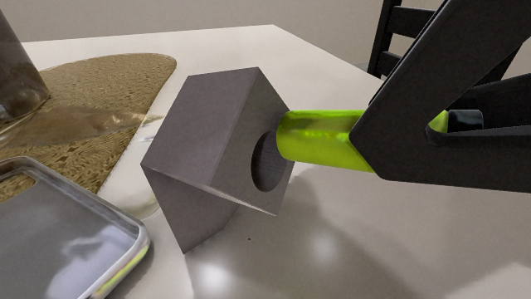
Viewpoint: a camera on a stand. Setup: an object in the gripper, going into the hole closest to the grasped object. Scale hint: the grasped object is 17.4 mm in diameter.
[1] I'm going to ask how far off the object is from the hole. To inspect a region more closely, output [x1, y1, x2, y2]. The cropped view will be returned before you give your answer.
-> [200, 40, 410, 250]
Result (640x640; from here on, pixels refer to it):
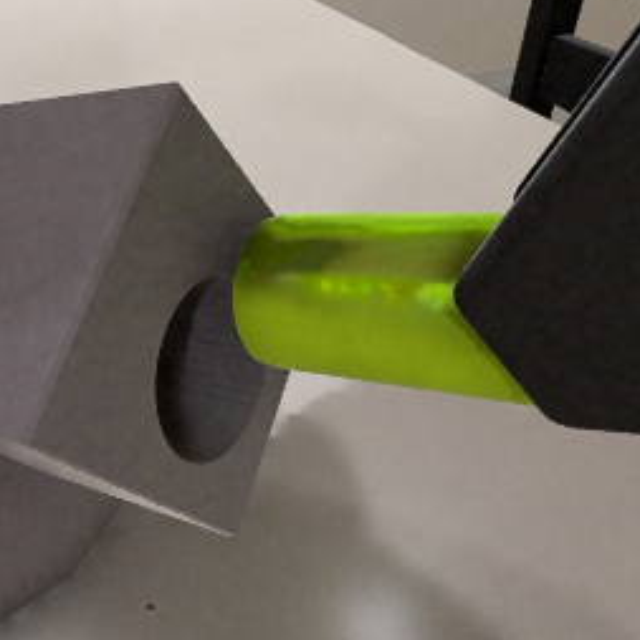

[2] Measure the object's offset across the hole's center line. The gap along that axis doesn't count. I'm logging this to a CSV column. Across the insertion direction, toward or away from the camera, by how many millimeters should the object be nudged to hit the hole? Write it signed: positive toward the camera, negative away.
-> 3.8

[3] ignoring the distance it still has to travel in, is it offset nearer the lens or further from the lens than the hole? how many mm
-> further from the lens, 3.8 mm

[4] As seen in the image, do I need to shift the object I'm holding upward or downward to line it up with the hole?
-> downward

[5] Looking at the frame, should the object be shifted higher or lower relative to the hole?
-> Lower

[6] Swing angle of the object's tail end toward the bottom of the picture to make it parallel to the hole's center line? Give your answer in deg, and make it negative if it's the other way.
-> 1

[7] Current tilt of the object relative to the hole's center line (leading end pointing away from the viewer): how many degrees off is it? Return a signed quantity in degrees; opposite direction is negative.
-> 0

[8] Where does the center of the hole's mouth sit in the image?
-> (216, 369)

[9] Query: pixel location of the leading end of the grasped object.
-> (268, 290)

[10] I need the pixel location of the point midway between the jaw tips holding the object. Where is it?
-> (528, 299)

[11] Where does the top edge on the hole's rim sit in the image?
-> (229, 274)

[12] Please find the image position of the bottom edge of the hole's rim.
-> (204, 464)

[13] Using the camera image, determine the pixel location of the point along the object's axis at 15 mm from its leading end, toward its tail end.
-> (395, 299)

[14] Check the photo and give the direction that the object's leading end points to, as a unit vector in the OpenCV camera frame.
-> [-0.80, -0.10, 0.59]

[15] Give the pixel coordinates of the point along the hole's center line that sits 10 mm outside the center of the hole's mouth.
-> (294, 383)

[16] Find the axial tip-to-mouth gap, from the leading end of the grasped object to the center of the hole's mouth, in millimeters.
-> 3.2 mm

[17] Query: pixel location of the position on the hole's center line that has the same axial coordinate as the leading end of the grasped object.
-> (240, 373)

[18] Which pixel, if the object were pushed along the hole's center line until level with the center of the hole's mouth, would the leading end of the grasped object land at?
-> (245, 288)
